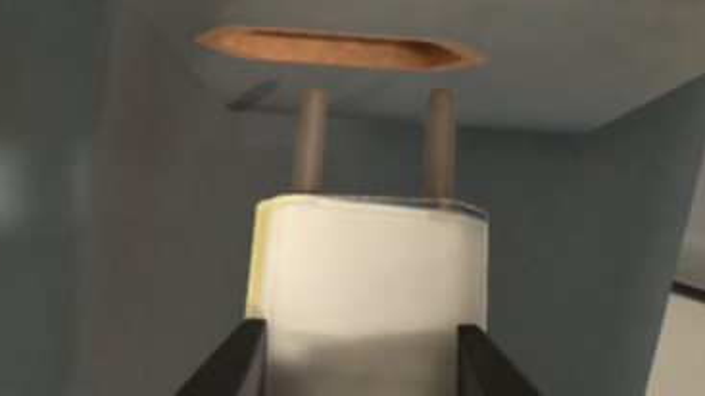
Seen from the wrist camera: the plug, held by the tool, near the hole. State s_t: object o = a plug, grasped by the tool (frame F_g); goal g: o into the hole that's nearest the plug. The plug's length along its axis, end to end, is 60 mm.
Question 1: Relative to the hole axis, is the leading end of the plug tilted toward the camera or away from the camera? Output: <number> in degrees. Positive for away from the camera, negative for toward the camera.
+10
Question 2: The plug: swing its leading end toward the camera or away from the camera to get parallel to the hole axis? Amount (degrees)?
toward, 10°
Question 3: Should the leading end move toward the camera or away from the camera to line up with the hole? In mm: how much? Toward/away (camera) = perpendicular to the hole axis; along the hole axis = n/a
away, 1 mm
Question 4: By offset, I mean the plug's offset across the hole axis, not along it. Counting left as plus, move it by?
6 mm
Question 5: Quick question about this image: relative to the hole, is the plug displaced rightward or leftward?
It's displaced rightward.
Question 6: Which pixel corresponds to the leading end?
(377, 88)
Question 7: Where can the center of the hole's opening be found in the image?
(341, 50)
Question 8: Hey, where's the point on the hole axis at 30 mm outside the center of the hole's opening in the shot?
(327, 242)
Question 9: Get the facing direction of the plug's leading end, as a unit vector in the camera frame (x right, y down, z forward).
[0.06, -0.94, 0.33]
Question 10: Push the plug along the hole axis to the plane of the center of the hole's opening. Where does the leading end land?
(379, 51)
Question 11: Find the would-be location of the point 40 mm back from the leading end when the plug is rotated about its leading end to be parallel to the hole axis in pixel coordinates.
(360, 354)
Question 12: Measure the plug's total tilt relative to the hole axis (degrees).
10°
